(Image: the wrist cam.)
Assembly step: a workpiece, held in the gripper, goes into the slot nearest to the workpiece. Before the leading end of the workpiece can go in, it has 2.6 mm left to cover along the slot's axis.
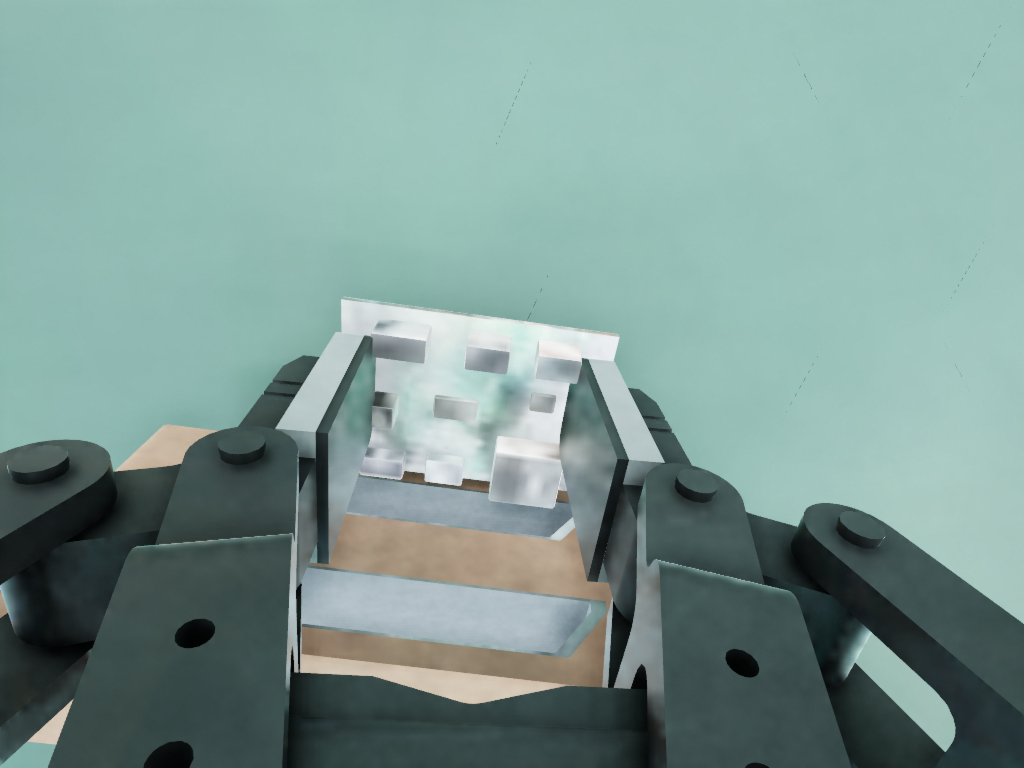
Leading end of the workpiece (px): [461, 486]
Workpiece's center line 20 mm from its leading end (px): [470, 408]
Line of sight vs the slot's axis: 51°
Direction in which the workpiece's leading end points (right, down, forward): [-0.13, 0.86, 0.50]
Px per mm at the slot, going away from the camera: 3.0
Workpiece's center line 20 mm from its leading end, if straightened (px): [471, 405]
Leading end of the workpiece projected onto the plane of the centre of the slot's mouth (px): [460, 496]
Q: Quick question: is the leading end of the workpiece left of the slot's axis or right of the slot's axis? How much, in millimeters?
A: 2.2 mm right
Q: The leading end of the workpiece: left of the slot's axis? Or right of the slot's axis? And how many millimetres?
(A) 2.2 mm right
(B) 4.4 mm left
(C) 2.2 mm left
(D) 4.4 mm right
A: A
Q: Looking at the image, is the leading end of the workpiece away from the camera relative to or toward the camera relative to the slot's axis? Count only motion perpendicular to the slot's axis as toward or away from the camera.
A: Away
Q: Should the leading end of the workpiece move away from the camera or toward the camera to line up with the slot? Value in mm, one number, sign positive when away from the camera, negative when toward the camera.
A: -3.6
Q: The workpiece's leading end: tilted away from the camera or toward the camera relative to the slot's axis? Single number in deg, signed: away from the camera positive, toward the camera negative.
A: 3
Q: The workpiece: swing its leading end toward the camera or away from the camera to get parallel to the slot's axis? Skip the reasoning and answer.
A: Toward
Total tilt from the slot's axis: 3°
